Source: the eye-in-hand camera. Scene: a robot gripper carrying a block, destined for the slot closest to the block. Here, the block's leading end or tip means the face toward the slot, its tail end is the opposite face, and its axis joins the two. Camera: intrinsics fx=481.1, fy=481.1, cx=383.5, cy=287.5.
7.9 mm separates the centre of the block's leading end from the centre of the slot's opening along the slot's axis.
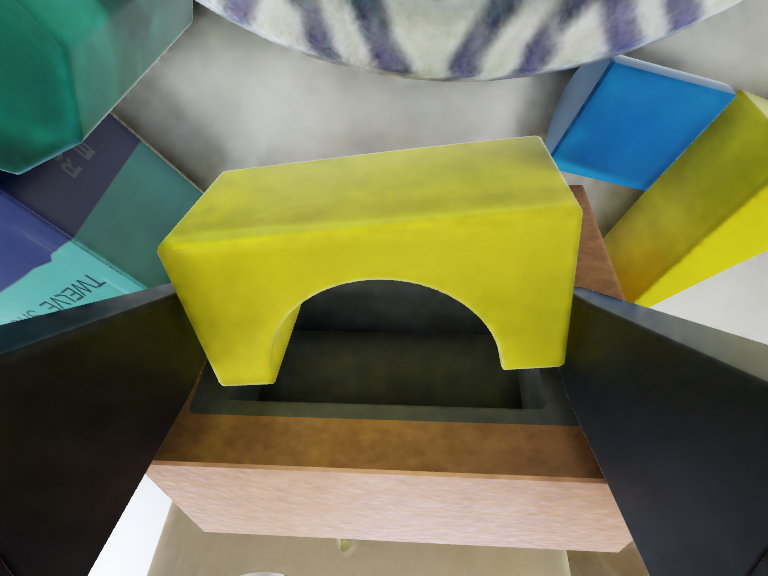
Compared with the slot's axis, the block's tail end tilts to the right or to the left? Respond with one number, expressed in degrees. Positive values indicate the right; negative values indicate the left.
-5

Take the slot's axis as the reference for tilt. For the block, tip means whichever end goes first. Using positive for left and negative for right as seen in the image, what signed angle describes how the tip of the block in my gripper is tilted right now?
-5°

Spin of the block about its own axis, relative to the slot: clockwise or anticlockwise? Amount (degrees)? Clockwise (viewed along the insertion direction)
Anticlockwise, 1°

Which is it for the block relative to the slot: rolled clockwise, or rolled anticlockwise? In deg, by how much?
Anticlockwise, 1°

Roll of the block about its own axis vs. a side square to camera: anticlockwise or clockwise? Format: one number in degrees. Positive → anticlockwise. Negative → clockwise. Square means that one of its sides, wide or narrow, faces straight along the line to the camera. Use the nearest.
-9

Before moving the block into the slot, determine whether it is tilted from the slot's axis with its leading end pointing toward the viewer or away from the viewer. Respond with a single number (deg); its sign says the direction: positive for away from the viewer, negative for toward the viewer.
-12

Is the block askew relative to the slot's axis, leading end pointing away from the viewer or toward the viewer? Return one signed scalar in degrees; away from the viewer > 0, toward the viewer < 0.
-12

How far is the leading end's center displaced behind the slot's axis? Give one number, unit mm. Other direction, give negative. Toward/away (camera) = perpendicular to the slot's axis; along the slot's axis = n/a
-2.5

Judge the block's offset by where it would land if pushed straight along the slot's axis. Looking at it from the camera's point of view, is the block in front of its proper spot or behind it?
front
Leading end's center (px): [389, 325]
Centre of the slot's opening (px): [386, 339]
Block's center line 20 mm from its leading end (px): [375, 238]
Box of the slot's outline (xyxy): [224, 283, 548, 410]
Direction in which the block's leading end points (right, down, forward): [0.13, 0.80, 0.58]
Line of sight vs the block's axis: 50°
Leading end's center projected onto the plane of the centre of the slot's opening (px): [390, 349]
